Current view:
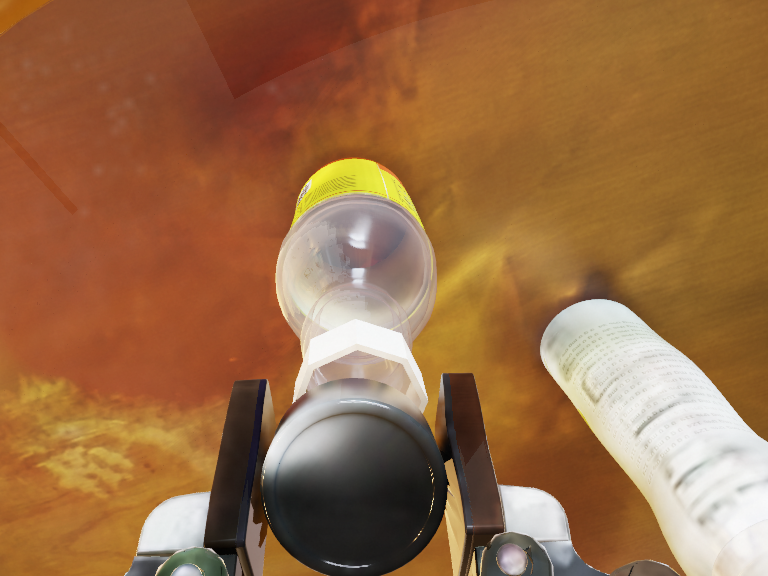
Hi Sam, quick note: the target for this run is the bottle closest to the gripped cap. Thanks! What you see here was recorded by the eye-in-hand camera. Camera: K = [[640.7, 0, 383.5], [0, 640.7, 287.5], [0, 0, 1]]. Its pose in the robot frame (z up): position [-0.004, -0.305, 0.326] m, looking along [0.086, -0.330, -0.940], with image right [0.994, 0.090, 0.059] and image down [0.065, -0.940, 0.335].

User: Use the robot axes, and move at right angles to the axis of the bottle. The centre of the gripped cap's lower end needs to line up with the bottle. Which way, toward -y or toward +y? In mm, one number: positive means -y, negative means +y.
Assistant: -8.1
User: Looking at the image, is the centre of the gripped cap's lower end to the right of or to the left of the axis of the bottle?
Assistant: left
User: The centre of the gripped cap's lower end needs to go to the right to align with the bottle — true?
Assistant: yes
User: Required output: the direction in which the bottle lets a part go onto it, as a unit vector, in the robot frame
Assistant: [0.00, 0.00, -1.00]
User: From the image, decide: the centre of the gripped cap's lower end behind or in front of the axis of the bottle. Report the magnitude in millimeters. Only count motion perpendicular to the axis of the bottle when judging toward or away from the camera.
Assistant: 8.0 mm behind
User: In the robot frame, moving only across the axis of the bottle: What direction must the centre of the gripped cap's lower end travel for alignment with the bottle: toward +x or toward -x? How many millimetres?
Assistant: 0.8 mm +x
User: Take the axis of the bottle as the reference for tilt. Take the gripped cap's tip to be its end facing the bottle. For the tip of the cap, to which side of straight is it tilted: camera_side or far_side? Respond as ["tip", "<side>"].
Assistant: ["tip", "far_side"]
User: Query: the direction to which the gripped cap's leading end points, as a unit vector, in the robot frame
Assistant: [0.02, -0.23, -0.97]
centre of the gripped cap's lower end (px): (353, 457)
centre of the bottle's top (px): (359, 405)
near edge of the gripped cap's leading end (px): (350, 376)
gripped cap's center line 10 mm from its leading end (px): (354, 475)
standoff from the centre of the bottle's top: 7.6 mm
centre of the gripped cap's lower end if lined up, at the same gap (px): (360, 424)
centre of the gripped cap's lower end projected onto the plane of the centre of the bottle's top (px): (353, 437)
